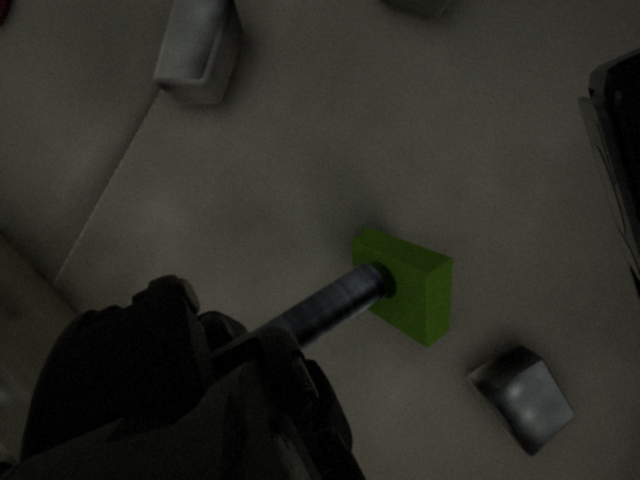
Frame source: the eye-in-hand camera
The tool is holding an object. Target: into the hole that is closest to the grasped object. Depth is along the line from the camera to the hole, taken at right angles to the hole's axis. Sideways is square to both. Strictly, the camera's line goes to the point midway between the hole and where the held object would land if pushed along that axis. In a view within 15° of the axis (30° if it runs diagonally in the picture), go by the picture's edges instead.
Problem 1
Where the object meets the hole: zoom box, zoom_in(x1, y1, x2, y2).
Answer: zoom_in(260, 180, 430, 350)
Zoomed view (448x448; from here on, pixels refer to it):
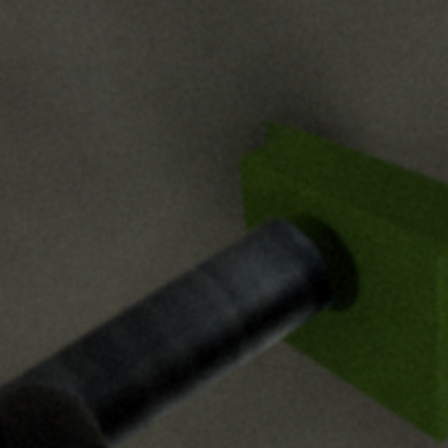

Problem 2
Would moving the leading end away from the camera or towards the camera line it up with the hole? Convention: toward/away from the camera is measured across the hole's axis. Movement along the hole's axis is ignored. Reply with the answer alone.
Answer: Away

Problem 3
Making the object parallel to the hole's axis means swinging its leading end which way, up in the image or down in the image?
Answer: Down

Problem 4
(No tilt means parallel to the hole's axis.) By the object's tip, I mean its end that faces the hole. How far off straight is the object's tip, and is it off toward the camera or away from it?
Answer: 10°, toward the camera

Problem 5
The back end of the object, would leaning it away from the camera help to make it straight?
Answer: No

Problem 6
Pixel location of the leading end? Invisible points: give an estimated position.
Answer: (305, 257)

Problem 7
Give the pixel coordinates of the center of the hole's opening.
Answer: (319, 262)

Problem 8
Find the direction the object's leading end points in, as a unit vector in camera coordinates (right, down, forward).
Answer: [0.83, -0.46, 0.32]

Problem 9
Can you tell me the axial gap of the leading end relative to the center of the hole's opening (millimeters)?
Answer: 3.5 mm

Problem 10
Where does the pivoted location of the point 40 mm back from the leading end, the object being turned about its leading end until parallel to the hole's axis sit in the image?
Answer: (124, 359)

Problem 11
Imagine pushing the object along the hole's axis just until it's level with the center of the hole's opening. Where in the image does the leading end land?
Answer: (319, 250)

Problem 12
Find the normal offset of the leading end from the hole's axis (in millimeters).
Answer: 3.0 mm
